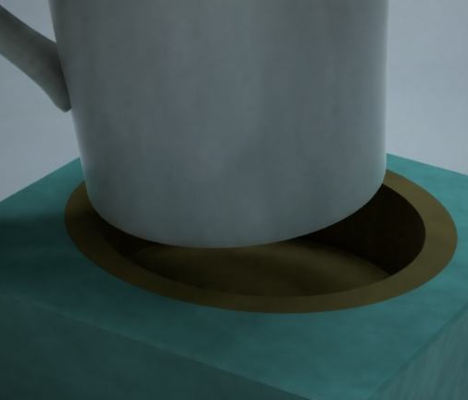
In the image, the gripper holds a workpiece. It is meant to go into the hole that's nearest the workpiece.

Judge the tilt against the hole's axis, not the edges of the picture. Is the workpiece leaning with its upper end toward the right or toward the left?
Its upper end is leaning toward the left.
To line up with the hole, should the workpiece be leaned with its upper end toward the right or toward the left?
Its upper end should be leaned toward the right.
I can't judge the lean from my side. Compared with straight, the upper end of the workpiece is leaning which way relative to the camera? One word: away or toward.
toward
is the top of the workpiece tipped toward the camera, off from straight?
yes
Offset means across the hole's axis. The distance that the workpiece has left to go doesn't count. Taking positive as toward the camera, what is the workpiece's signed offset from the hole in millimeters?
-2.8 mm
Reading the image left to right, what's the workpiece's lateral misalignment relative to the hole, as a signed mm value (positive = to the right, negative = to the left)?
-6.4 mm
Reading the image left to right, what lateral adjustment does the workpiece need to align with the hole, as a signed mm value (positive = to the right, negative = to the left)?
+6.4 mm
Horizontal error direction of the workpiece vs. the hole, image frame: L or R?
L
